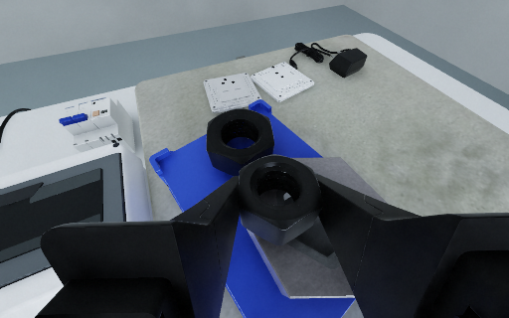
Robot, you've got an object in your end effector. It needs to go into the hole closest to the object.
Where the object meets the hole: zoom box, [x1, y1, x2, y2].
[160, 28, 450, 318]
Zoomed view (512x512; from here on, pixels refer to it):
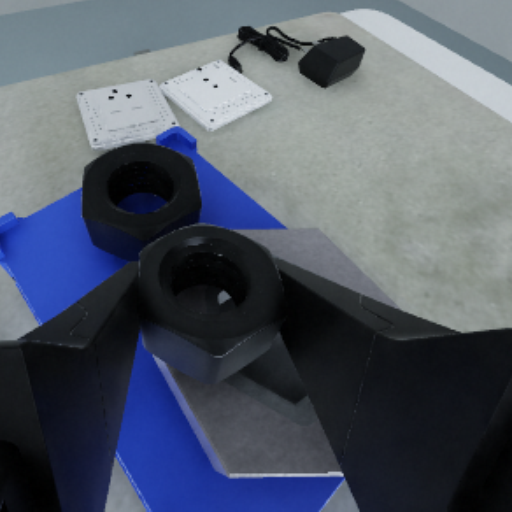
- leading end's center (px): (203, 317)
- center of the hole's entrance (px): (283, 327)
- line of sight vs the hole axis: 25 degrees
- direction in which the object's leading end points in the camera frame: [0.02, 0.67, 0.74]
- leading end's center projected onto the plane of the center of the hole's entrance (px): (202, 320)

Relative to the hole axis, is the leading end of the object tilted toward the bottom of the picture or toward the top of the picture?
down

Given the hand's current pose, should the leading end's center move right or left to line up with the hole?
right

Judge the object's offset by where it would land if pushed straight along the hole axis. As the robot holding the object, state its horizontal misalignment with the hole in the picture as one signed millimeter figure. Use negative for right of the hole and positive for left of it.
+29 mm

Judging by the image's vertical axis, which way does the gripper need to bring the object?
Down
